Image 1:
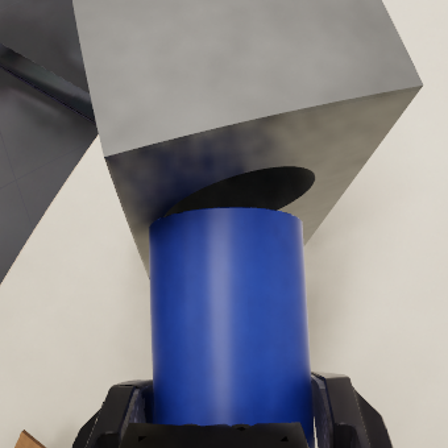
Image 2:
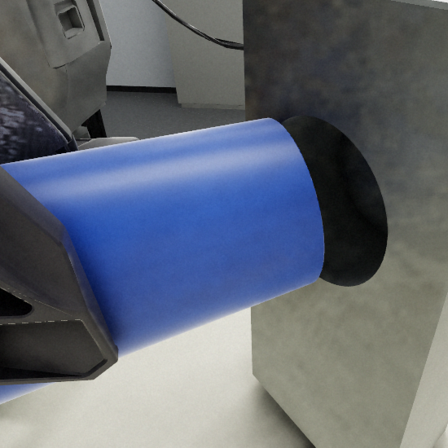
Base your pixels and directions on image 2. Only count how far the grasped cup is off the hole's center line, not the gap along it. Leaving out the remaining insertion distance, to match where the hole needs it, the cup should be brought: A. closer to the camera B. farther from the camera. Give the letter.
A
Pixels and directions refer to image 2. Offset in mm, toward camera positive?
-5.2 mm
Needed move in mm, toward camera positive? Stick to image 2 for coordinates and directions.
5.2 mm
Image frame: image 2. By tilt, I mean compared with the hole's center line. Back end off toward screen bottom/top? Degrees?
Toward screen top, 7°
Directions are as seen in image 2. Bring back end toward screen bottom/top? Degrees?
Toward screen bottom, 7°
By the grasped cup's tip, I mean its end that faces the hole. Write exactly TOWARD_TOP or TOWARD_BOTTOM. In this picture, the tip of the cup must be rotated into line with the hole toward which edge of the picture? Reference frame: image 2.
TOWARD_TOP
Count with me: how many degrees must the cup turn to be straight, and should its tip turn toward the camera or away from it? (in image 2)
14 degrees, away from the camera.
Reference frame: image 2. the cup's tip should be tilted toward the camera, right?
no
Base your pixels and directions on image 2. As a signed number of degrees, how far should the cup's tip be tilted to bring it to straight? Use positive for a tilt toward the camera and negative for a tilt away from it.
-14°
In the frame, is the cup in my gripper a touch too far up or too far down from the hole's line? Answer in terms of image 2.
up
